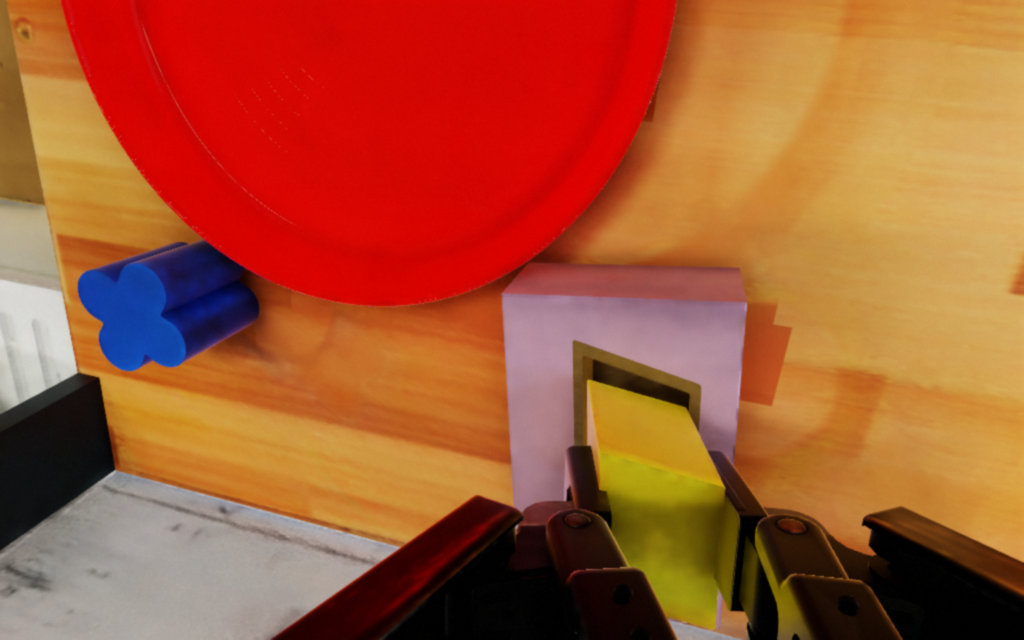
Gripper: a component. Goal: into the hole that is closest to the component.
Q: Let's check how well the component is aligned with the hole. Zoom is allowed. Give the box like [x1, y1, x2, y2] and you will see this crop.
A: [440, 300, 750, 610]
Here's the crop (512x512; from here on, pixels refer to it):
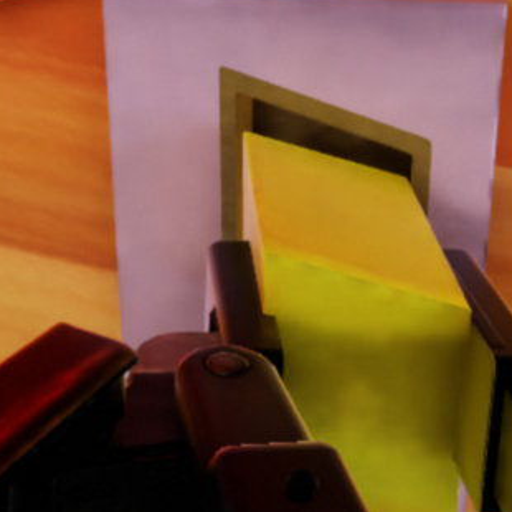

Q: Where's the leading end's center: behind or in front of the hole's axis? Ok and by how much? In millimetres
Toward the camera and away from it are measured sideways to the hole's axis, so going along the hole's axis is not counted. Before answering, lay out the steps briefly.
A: Leading end at [323, 256], hole at [321, 228]
Gap along the axis ≈ 4.0 mm
Pushed straight in, it lands at [325, 244]
Its miss has a component of 14.1 px away from the viewer
Scale that way ≈ 5.0 px/mm
Offset = 14.1 / 5.0 = 2.8 mm
=> 2.8 mm behind

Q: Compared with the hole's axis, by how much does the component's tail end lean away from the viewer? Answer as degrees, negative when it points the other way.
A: -4

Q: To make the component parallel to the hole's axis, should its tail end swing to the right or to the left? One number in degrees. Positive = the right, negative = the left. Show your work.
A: Leading end at [323, 256]
30 mm back along its center line: [352, 363]
If it were straight, that would be at [304, 368]
The difference has a component of 46.1 px to the right
At about 7.18 px/mm, that's 46.1 / 7.18 = 6.4 mm
Its tail end leans asin(6.4 / 30) = 12° that way, so its leading end points to the left
=> -12

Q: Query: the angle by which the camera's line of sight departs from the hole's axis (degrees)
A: 31

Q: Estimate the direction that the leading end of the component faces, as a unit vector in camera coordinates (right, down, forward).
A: [0.04, -0.31, 0.95]

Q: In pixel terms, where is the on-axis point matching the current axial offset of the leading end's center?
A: [319, 241]
